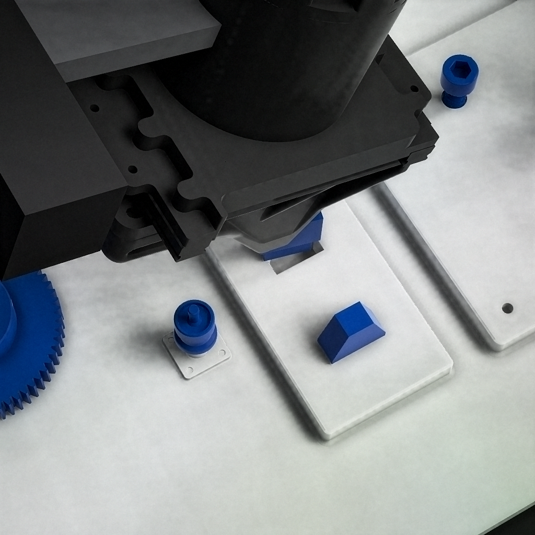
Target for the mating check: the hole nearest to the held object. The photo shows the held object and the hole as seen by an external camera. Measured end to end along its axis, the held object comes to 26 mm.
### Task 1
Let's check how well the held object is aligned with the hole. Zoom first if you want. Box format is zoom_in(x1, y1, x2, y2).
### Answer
zoom_in(240, 150, 380, 290)
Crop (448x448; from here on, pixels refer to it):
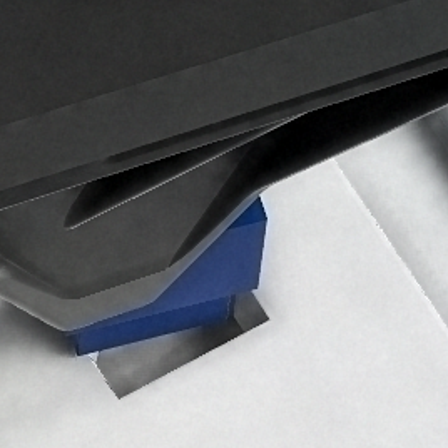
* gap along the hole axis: 0.5 mm
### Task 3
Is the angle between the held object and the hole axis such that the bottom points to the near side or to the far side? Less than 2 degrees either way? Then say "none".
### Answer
none
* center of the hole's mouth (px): (169, 321)
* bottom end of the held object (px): (142, 305)
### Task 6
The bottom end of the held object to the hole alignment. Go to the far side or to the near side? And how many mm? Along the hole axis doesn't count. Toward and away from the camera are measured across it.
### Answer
1.5 mm to the near side
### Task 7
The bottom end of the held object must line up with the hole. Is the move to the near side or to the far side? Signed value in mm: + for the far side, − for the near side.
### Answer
-1.5
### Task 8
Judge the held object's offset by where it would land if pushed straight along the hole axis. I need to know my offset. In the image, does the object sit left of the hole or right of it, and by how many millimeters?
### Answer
Left of it, 3.0 mm
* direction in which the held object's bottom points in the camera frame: [-0.03, 0.42, 0.91]
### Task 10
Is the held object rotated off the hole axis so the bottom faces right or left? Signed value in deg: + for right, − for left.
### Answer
-1
